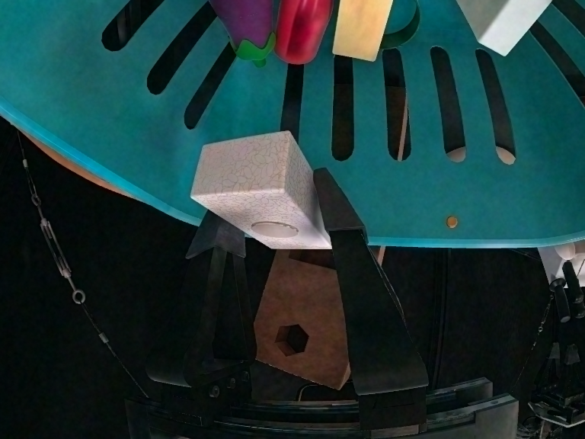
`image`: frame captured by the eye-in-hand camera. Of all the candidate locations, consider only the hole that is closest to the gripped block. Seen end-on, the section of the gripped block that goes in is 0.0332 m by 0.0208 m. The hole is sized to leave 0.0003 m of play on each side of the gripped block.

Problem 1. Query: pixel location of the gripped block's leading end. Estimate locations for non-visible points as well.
(302, 229)
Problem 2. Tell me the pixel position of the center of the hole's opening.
(319, 247)
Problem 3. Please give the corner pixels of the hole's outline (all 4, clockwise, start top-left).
(298, 224), (351, 235), (341, 271), (288, 258)
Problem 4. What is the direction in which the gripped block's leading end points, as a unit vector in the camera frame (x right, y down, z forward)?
[0.33, 0.33, 0.88]
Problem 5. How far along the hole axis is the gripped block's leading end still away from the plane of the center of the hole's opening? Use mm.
24 mm
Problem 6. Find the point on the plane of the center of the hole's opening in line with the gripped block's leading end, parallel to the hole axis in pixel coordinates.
(314, 241)
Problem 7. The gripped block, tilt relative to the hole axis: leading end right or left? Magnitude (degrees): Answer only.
0°
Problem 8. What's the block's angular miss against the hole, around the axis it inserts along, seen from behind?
12 degrees counterclockwise
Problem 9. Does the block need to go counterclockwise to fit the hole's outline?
No
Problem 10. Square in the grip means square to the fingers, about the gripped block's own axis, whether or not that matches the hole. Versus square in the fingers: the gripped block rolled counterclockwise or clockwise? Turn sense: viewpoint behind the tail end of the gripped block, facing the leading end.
Clockwise
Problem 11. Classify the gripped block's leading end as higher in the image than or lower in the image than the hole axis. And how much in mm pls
4 mm higher
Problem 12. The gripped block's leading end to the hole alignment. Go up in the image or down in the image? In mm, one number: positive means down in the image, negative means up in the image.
+4
